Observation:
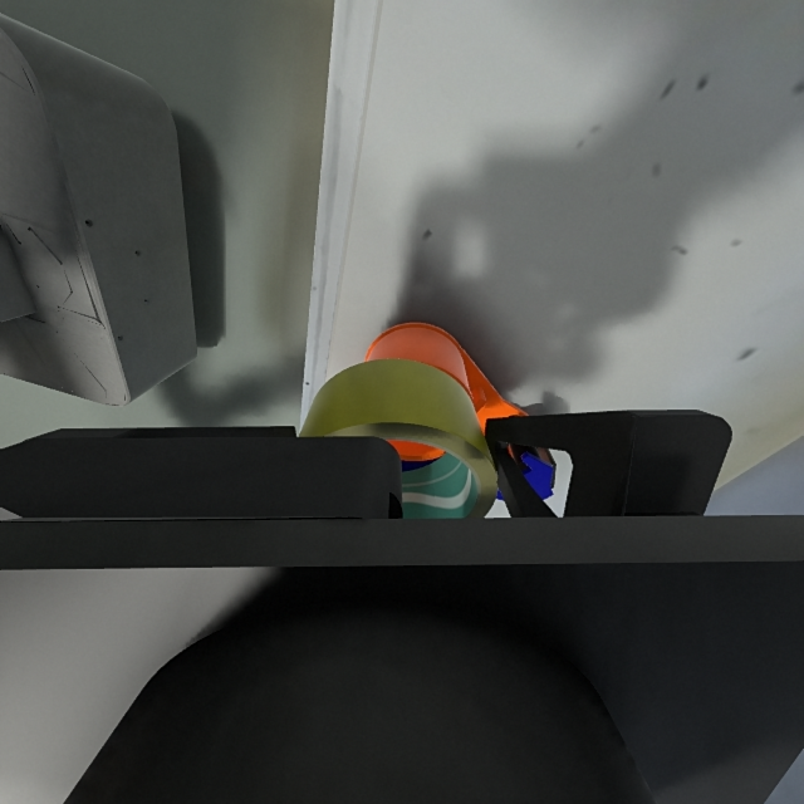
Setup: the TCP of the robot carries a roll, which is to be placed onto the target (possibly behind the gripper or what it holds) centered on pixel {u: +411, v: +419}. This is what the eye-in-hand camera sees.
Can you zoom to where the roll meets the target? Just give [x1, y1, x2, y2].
[250, 250, 550, 550]
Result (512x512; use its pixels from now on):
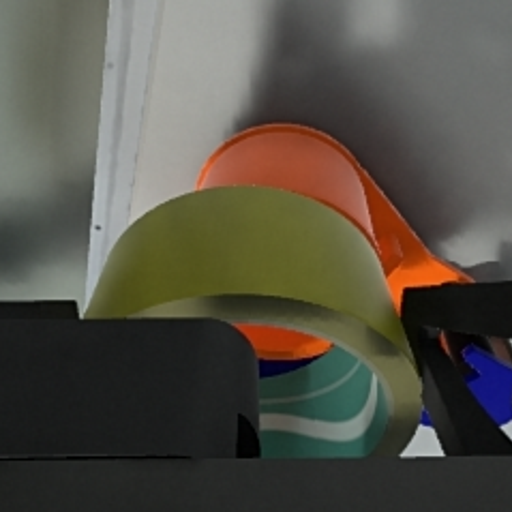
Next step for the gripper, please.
Swing the roll's tail end 5 degrees to the left, pivoting on its leading end. Move the roll 1.0 cm to the right and 0.4 cm nearer to the camera. Then guide it straight on.
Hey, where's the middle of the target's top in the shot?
[274, 288]
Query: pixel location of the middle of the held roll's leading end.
[243, 307]
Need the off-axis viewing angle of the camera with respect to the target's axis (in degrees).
39
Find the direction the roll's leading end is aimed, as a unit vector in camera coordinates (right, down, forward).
[-0.01, -0.61, 0.79]
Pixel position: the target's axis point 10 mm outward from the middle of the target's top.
[273, 308]
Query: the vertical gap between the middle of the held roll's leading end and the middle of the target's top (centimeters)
0.7
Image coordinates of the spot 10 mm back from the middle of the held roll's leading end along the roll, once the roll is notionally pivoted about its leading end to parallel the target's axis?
[240, 328]
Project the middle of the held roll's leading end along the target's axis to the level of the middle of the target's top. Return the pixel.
[246, 293]
